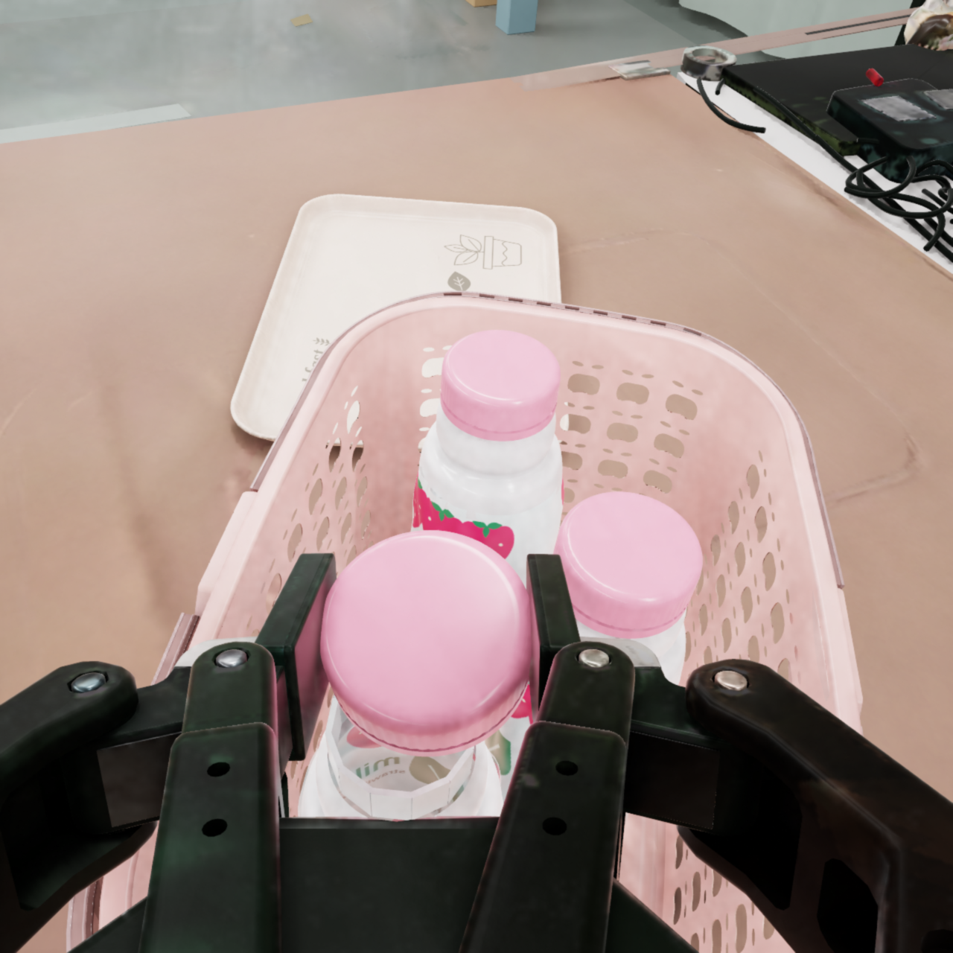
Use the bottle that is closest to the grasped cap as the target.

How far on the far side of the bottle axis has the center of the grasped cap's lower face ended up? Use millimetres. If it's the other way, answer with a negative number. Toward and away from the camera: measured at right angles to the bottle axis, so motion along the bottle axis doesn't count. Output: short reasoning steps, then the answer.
Lower end at (430, 652), bottle at (402, 722)
Gap along the axis ≈ 31.9 mm
Pushed straight on, it lands at (428, 725)
Its miss has a component of 3.6 px toward the camera
Scale that way ≈ 4.15 px/mm
Offset = 3.6 / 4.15 = 0.9 mm
So: -0.9
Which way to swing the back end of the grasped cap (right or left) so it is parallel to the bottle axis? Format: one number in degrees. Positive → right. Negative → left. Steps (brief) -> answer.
Lower end at (430, 652)
10 mm back along its center line: (428, 633)
If it were straight, that would be at (431, 625)
The difference has a component of 3.6 px left
At about 5.32 px/mm, that's 3.6 / 5.32 = 0.7 mm
Its back end leans asin(0.7 / 10) = 4° that way, so its lower end points right
So: 4
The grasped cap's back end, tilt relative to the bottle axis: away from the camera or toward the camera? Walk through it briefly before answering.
Lower end at (430, 652)
10 mm back along its center line: (428, 633)
If it were straight, that would be at (431, 625)
The difference has a component of 7.8 px toward the camera
At about 4.58 px/mm, that's 7.8 / 4.58 = 1.7 mm
Its back end leans asin(1.7 / 10) = 10° that way, so its lower end points away from the camera
So: toward
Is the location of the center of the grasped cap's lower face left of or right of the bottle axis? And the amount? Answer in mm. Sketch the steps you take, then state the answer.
Lower end at (430, 652), bottle at (402, 722)
Gap along the axis ≈ 31.9 mm
Pushed straight on, it lands at (428, 725)
Its miss has a component of 26.2 px right
Scale that way ≈ 4.42 px/mm
Offset = 26.2 / 4.42 = 5.9 mm
So: 5.9 mm right
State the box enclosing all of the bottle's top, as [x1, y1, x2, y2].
[325, 656, 476, 797]
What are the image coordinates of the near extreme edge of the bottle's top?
(400, 798)
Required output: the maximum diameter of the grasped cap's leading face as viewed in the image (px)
204
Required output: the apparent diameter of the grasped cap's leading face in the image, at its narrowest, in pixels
193
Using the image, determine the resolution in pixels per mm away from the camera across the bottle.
4.1
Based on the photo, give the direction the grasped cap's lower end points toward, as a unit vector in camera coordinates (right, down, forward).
[0.00, 0.54, 0.84]
